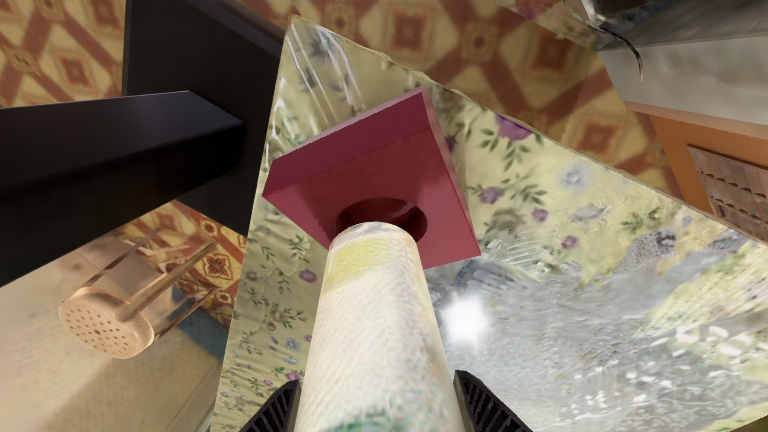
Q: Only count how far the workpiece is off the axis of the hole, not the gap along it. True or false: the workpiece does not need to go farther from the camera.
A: True
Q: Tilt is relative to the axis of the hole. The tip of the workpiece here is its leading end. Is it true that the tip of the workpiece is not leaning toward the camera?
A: Yes
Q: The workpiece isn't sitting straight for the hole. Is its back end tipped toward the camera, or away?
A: Toward
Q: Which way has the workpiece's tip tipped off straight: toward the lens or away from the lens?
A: Away from the lens, by 10°.
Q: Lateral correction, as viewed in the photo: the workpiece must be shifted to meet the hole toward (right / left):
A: Right
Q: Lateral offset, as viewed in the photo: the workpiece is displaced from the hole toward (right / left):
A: Left
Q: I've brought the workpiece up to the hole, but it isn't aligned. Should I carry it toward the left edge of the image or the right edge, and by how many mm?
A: The right edge, 5.4 mm
